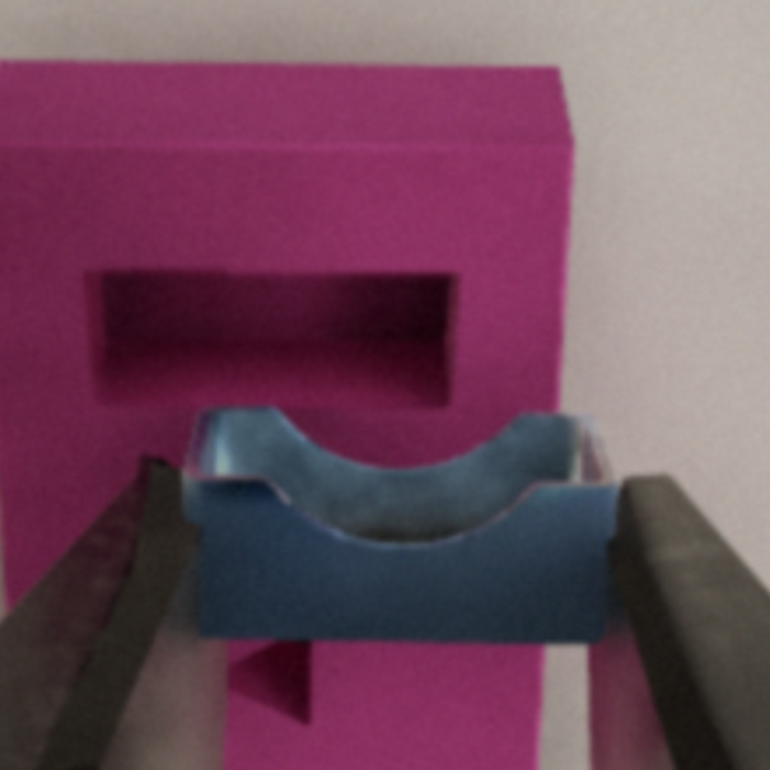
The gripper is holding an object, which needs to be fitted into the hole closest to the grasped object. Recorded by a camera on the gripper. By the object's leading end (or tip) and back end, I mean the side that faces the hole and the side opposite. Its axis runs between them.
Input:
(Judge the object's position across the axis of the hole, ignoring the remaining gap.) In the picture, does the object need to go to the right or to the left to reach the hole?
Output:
It needs to go to the left.
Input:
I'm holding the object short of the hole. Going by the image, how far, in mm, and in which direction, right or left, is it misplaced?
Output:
7.7 mm, right
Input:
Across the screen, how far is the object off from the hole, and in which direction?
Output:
7.7 mm to the right
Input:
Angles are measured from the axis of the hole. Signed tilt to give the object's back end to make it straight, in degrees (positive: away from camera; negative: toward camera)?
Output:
+15.7°
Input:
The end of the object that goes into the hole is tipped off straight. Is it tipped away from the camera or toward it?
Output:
away
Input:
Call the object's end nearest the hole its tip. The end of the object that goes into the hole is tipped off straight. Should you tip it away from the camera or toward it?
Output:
toward
